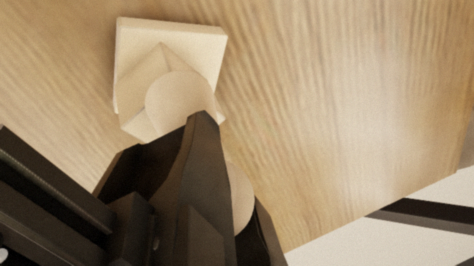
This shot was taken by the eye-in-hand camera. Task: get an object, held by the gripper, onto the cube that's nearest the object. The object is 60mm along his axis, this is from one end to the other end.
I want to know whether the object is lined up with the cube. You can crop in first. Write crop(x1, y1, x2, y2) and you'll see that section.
crop(60, 0, 310, 250)
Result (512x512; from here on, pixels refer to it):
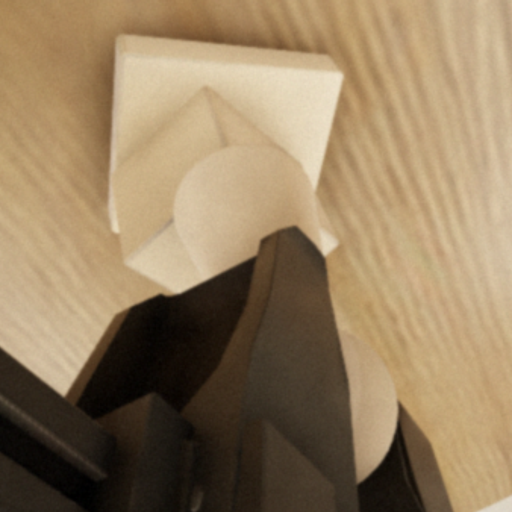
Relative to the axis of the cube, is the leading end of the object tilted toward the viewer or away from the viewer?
away
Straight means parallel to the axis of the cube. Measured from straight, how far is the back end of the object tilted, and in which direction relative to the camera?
6.9°, toward the camera
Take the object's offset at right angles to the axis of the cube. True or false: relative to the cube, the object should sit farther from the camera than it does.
True
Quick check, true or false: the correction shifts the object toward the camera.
False
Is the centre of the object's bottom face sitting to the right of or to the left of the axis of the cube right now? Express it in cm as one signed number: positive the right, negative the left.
0.41
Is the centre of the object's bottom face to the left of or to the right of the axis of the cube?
right
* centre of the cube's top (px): (236, 254)
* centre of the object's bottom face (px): (245, 207)
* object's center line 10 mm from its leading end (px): (255, 237)
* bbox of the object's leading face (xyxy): [173, 143, 313, 266]
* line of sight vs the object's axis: 30.6°
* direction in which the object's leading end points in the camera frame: [-0.28, -0.55, 0.78]
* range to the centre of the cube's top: 14.7 cm
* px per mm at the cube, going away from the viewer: 3.9
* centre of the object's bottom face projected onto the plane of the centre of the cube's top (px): (237, 186)
